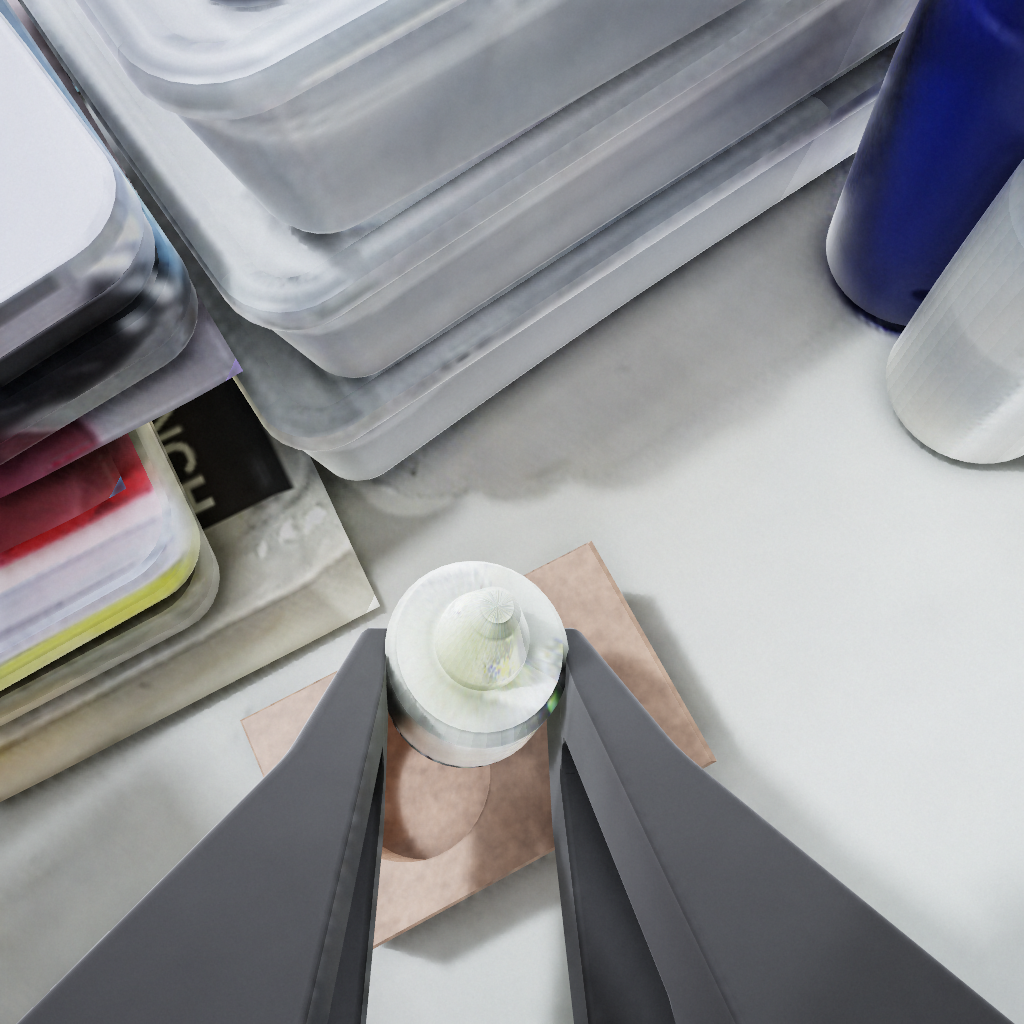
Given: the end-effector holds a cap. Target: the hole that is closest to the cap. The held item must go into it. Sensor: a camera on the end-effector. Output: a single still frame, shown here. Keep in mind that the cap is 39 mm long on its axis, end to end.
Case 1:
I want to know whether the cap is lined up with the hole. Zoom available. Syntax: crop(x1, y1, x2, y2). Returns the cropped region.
crop(240, 464, 800, 1024)
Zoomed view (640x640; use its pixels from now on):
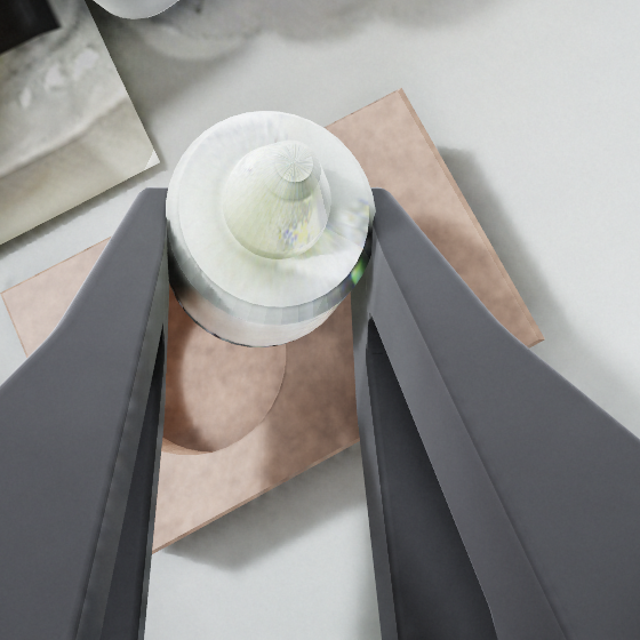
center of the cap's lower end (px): x=255, y=253
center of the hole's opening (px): x=188, y=351
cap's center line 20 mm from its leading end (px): x=268, y=211
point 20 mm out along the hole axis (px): x=164, y=340
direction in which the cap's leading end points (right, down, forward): [-0.11, 0.38, 0.92]
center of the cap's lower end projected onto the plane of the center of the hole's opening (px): x=273, y=281
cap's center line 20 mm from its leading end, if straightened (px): x=238, y=224

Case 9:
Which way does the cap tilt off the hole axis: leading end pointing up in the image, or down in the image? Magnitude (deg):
4.1° down

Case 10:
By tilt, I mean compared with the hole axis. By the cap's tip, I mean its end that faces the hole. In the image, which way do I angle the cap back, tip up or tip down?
Tip up

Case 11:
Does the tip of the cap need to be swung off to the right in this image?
Yes.

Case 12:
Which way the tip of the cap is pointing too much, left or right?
It points too much to the left.

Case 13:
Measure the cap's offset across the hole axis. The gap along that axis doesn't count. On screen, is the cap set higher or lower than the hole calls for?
higher

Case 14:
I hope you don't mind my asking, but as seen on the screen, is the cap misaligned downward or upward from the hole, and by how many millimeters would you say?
Upward, 9.7 mm
